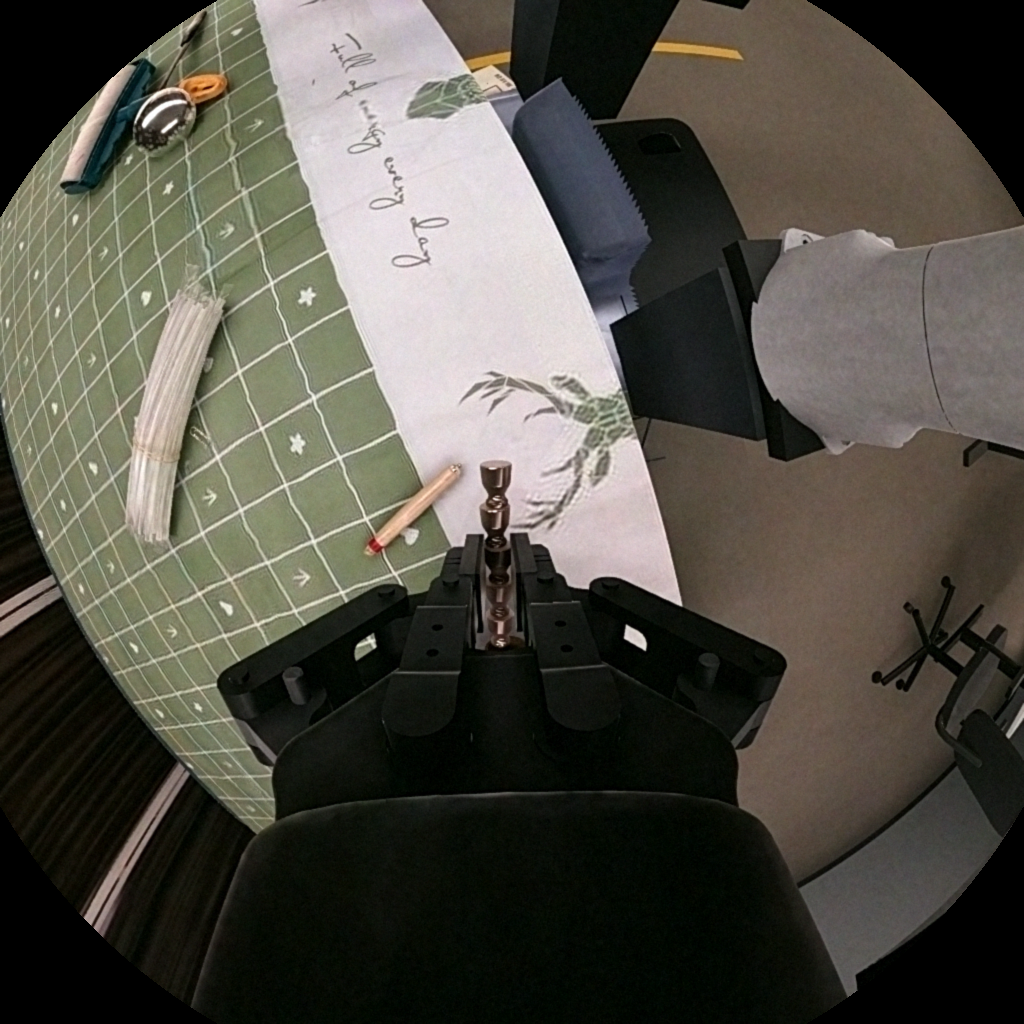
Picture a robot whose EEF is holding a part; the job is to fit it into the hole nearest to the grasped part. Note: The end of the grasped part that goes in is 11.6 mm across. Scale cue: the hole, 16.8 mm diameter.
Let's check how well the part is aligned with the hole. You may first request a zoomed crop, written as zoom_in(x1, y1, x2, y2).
zoom_in(430, 540, 570, 680)
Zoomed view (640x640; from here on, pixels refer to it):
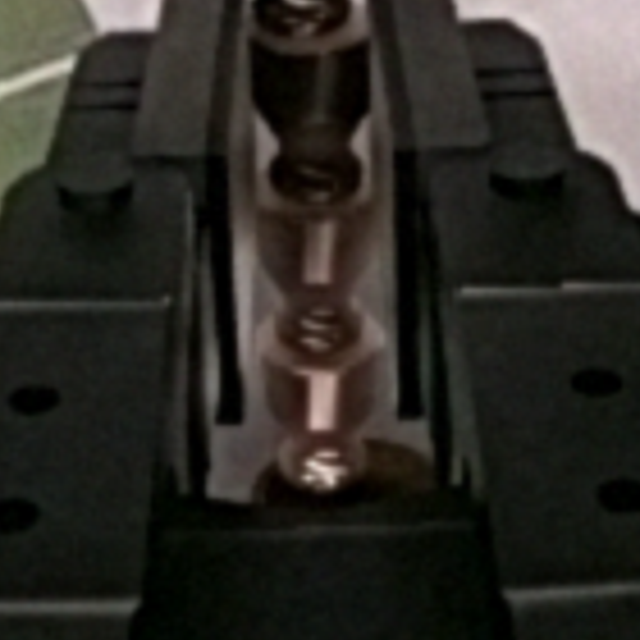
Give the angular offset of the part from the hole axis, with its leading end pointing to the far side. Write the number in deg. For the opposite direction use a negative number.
3
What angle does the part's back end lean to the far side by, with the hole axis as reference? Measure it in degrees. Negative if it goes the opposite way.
-3
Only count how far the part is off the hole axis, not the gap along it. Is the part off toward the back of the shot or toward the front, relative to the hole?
Toward the front
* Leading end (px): (323, 468)
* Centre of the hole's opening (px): (350, 492)
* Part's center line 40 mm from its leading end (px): (309, 102)
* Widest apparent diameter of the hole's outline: 170 px
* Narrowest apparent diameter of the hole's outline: 97 px
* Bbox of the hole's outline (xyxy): [265, 446, 435, 543]
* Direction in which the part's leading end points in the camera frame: [0.02, 0.94, 0.34]
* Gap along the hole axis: 0.006 m
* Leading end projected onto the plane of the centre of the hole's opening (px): (326, 514)
